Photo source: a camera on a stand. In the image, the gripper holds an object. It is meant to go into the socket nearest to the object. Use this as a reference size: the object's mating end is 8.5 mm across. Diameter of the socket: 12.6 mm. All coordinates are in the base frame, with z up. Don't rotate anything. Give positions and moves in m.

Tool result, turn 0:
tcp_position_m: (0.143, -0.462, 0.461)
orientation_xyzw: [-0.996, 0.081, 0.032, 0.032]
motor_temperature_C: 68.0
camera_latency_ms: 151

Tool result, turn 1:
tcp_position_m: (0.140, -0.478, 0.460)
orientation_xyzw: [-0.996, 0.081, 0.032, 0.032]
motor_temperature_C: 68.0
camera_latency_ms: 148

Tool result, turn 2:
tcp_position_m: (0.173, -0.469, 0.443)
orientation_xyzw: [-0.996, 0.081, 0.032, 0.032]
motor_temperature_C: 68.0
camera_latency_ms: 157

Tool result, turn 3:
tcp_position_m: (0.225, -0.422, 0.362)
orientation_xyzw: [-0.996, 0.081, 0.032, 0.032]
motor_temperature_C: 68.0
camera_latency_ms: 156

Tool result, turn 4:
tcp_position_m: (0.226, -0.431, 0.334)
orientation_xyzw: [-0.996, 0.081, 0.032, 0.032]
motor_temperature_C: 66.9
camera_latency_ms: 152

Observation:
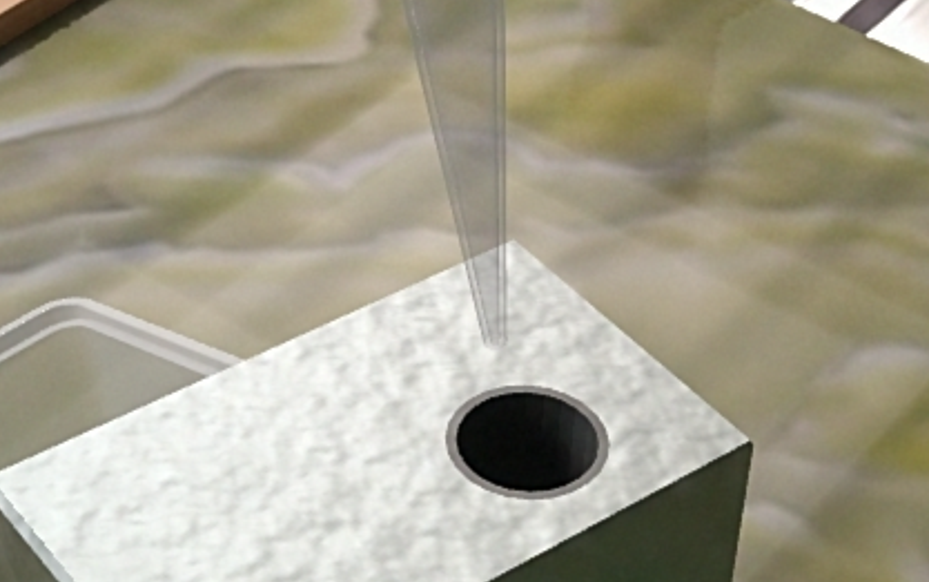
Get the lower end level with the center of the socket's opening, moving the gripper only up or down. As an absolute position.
(0.226, -0.431, 0.324)
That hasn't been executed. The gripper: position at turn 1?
(0.140, -0.478, 0.460)
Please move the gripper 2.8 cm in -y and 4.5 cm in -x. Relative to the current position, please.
(-0.045, -0.028, 0.000)
